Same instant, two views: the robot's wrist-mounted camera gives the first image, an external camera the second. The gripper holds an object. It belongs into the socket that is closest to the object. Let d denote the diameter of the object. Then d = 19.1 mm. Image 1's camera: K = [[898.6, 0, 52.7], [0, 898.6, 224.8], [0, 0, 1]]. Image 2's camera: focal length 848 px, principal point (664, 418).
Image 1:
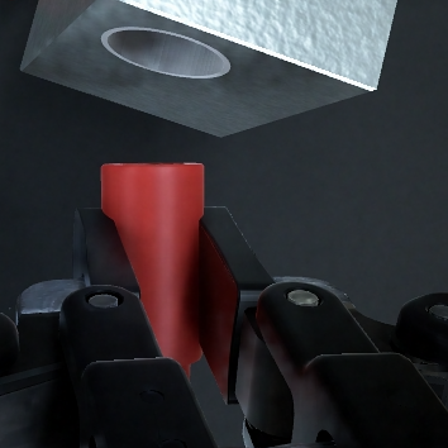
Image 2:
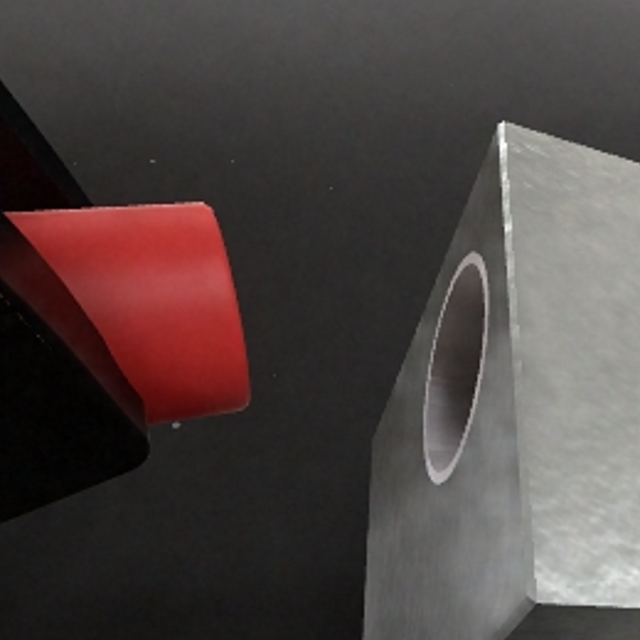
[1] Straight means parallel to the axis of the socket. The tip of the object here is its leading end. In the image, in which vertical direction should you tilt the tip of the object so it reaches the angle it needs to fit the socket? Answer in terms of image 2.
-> Down
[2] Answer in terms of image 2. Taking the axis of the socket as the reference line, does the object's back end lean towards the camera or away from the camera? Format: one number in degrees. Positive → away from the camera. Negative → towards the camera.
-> -6
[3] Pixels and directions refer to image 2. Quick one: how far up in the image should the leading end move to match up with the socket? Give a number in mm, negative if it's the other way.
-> -2.0
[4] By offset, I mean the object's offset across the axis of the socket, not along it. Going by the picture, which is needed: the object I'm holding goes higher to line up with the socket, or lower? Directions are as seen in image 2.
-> lower
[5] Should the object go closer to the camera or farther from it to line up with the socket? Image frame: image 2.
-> Farther
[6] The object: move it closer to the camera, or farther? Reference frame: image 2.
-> Farther
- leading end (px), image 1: (152, 163)
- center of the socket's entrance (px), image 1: (165, 54)
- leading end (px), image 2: (227, 308)
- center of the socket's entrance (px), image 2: (452, 367)
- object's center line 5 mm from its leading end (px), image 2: (166, 314)
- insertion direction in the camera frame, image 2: [0.88, 0.14, 0.45]
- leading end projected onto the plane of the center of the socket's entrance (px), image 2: (465, 350)
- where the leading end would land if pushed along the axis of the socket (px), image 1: (181, 50)
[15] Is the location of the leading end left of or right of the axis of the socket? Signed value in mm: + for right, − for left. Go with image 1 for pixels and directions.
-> 2.9
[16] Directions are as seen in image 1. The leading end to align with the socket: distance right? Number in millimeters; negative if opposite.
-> -2.9
